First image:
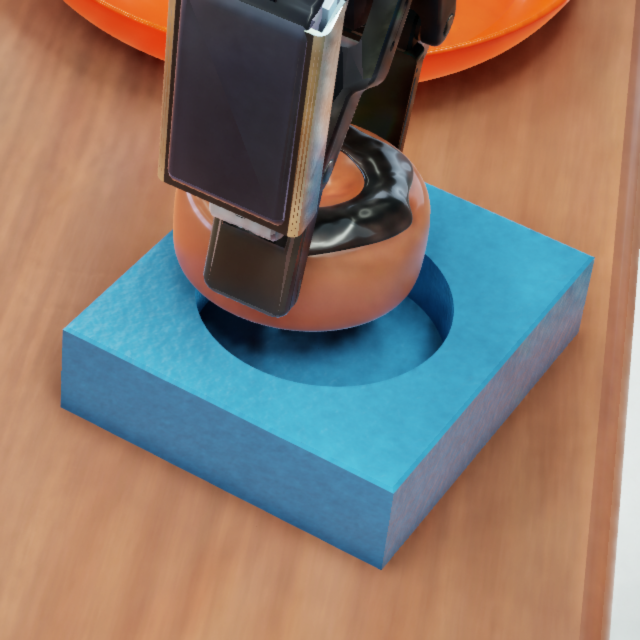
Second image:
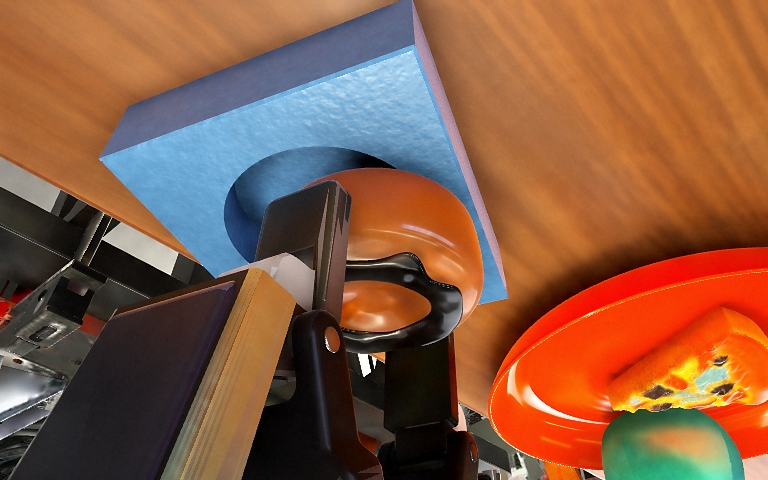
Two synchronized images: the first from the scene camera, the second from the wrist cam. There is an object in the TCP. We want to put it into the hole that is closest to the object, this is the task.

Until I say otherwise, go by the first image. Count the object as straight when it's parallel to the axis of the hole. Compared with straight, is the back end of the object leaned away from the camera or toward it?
Away from the camera

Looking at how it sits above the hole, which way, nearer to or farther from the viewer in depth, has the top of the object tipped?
Away from the viewer

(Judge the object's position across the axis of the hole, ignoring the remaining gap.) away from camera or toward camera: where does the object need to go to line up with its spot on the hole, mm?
toward camera, 10.9 mm

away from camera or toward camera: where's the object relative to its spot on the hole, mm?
away from camera, 10.9 mm

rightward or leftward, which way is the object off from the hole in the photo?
leftward
